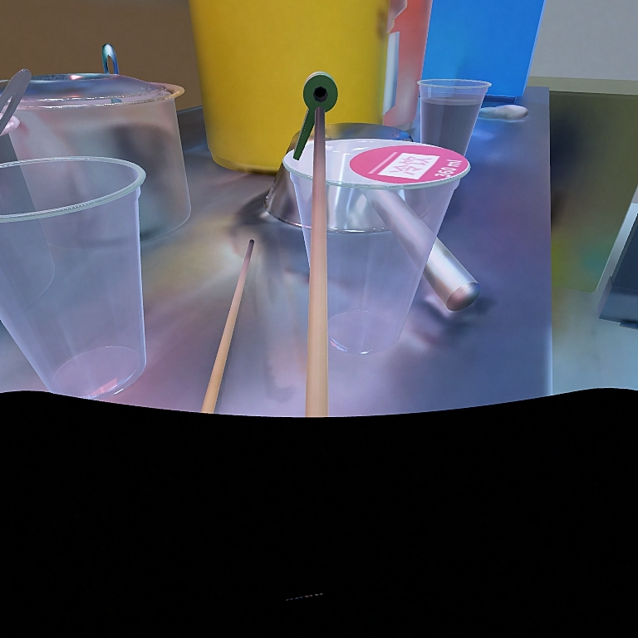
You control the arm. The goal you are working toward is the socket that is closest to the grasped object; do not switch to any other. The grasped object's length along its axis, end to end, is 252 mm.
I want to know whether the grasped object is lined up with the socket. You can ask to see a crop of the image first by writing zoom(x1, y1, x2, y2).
zoom(280, 70, 380, 170)
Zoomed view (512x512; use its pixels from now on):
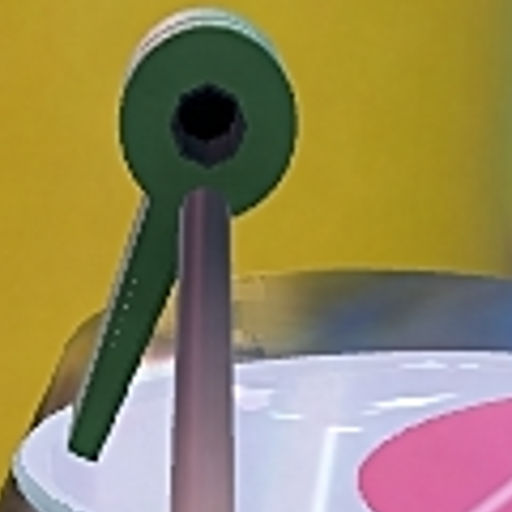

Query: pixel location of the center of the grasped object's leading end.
[205, 211]

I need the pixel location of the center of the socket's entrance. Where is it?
[208, 126]

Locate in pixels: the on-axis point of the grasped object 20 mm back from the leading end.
[204, 328]

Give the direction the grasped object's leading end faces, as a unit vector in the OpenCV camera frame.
[0.01, -0.80, 0.60]

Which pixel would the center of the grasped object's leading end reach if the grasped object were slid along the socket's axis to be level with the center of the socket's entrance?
[203, 188]

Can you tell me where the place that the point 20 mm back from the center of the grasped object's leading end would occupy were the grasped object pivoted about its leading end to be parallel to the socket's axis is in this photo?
[208, 249]

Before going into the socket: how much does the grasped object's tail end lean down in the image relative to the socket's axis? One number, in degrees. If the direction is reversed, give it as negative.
20

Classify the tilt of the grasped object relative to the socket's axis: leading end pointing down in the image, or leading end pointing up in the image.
up

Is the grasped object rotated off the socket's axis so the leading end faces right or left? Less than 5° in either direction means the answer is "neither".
neither

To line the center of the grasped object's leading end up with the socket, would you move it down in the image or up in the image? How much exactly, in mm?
6 mm up

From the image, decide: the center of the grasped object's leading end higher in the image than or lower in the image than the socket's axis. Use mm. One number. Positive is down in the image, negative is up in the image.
6
